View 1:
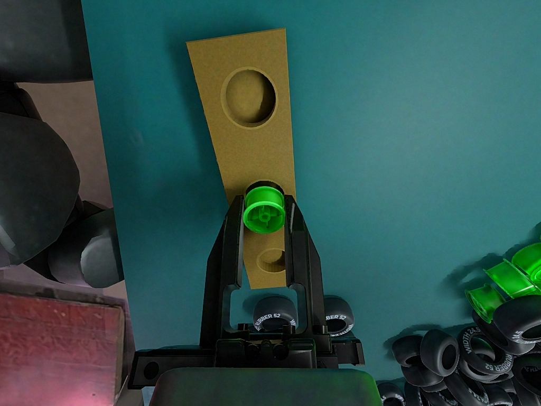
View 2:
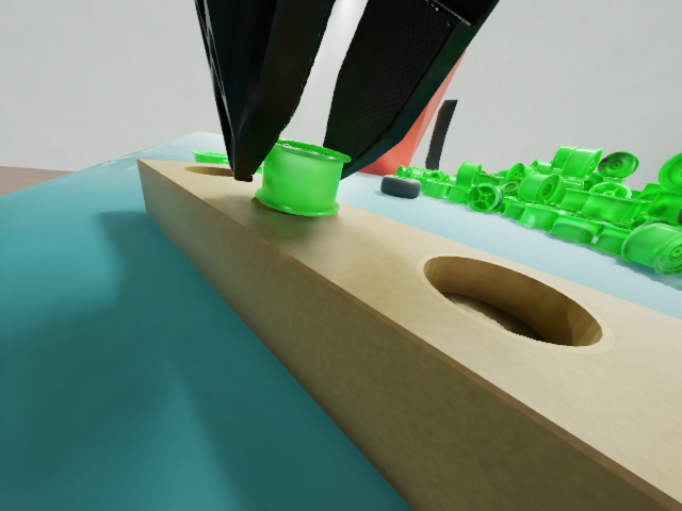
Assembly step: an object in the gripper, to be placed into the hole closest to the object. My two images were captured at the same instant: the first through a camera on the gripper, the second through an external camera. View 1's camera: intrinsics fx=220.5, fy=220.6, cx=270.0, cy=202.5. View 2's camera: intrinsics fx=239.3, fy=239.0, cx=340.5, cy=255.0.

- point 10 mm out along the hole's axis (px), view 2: [297, 171]
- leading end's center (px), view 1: [264, 202]
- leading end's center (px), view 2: [298, 200]
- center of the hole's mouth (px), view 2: [295, 203]
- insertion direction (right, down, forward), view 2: [-0.15, 0.90, 0.41]
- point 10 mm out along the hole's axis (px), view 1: [264, 207]
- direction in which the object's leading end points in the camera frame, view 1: [-0.02, -0.62, 0.78]
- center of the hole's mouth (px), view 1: [264, 198]
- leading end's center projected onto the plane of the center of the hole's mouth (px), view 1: [264, 201]

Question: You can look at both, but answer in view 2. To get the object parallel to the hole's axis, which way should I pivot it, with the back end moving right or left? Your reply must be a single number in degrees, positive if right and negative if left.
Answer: -3

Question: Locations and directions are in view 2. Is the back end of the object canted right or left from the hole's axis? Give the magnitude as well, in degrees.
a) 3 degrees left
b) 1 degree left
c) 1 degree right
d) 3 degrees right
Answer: d
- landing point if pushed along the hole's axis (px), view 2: [298, 205]

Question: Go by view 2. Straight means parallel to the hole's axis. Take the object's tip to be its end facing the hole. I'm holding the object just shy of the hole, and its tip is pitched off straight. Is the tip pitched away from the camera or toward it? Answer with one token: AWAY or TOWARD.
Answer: AWAY

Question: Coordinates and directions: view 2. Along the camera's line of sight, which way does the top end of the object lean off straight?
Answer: Toward the camera
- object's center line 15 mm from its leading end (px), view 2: [306, 150]
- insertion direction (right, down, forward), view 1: [-0.01, -0.55, 0.84]
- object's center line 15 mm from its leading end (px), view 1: [264, 217]

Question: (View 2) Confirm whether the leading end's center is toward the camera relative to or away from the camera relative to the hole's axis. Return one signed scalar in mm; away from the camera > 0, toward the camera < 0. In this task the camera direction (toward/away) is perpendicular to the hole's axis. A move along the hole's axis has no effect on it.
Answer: -1.6

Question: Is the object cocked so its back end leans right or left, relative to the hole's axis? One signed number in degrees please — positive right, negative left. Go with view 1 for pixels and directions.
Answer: 1
